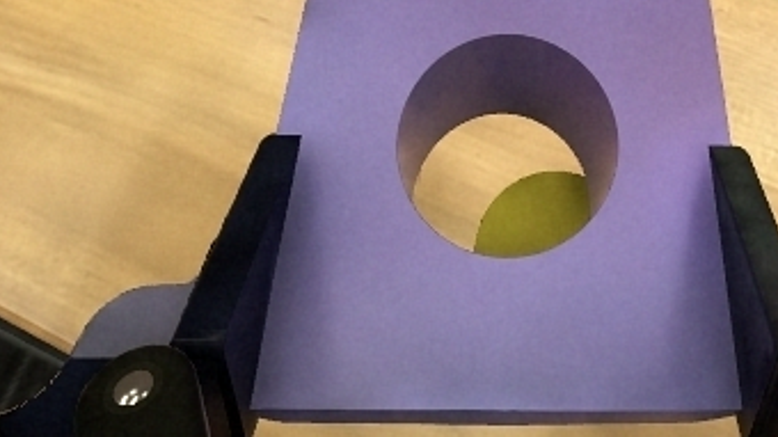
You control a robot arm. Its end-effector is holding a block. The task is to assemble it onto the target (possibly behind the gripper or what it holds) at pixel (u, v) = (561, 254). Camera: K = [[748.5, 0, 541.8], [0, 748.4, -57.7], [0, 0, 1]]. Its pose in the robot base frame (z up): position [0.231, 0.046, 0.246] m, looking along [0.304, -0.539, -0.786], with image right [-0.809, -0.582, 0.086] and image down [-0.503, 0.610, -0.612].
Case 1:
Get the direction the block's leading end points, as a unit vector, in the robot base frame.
[0.03, -0.05, -1.00]
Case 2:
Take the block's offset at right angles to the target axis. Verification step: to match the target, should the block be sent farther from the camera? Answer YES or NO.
NO
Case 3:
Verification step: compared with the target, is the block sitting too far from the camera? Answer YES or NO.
YES
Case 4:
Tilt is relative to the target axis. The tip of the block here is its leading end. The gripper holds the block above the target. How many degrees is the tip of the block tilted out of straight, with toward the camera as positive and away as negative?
-3°
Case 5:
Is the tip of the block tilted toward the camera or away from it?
away
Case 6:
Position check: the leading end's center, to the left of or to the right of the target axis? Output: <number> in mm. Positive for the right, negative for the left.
-15.1
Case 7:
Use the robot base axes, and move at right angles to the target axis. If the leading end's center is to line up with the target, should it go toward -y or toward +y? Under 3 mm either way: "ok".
-y
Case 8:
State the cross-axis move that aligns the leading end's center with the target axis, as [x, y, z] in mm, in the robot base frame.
[-14.8, -3.6, 0.0]
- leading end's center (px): (501, 201)
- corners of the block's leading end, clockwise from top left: (345, 27), (665, 40), (702, 427), (275, 423)
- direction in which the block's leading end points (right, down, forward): [-0.08, 0.56, 0.82]
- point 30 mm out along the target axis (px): (578, 209)
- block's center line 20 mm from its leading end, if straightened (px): (505, 164)
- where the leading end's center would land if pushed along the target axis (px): (498, 226)
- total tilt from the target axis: 3°
